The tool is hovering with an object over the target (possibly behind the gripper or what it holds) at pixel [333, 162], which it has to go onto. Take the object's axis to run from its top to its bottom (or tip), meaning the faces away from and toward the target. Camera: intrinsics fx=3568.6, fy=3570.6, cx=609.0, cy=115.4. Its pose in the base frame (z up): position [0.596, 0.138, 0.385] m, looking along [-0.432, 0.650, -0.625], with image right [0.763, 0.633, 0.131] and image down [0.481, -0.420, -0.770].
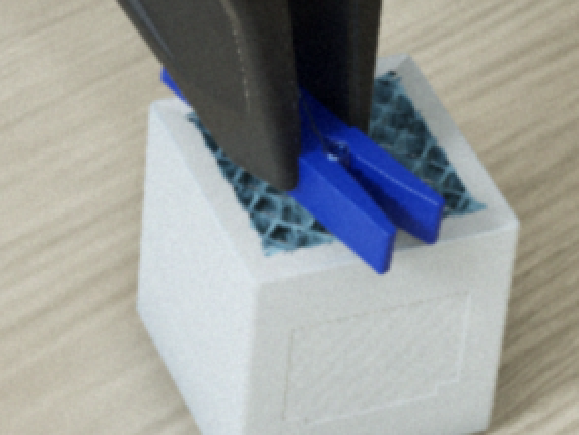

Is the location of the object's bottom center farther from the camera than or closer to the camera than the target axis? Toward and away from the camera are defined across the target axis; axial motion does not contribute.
closer

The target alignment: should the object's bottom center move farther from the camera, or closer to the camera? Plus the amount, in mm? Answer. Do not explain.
farther, 6.3 mm

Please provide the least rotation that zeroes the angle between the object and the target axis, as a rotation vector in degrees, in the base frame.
[-1, -4, 0]

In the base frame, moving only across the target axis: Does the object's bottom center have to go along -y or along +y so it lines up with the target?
+y

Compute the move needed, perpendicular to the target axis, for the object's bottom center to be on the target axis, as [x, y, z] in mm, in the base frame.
[0.1, 8.2, 0.0]

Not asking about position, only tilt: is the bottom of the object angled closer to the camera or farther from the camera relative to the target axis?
farther

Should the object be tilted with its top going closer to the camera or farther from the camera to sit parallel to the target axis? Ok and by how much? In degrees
farther, 4 deg

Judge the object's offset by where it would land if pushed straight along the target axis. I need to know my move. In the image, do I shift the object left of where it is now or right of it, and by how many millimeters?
Right of it, 5.4 mm

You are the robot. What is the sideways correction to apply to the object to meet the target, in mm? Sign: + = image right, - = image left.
+5.4 mm

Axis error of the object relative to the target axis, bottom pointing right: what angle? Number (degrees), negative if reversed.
-3

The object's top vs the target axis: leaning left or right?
right
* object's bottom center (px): [293, 163]
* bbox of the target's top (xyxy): [145, 48, 526, 285]
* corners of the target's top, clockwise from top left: [145, 99], [409, 48], [526, 225], [250, 285]
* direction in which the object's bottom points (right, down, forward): [-0.18, 0.72, 0.67]
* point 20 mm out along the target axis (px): [346, 45]
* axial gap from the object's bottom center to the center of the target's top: 4.3 mm
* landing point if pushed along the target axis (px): [290, 187]
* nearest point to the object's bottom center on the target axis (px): [336, 137]
